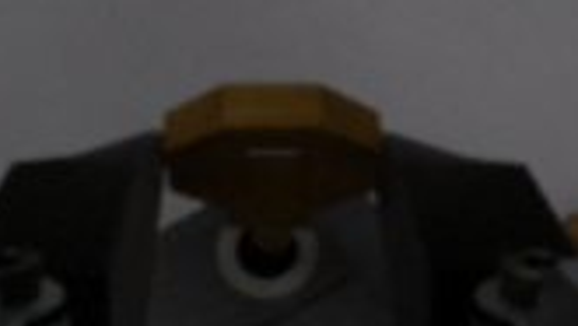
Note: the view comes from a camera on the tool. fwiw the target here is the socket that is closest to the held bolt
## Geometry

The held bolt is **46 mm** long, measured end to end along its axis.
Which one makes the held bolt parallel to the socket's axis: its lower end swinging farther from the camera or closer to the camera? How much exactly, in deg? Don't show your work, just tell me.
3 deg closer
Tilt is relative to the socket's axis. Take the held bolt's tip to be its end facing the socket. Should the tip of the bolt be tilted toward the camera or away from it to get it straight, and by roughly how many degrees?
Toward the camera, 3°
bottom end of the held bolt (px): (272, 242)
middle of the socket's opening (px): (267, 249)
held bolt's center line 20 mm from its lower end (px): (272, 191)
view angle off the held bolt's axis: 20 deg
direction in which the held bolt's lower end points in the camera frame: [-0.01, 0.50, 0.86]
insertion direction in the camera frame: [0.01, 0.54, 0.84]
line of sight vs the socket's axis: 22 deg
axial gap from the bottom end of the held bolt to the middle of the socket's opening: 1.6 mm
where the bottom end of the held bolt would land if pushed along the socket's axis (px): (272, 247)
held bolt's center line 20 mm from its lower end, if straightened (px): (269, 184)
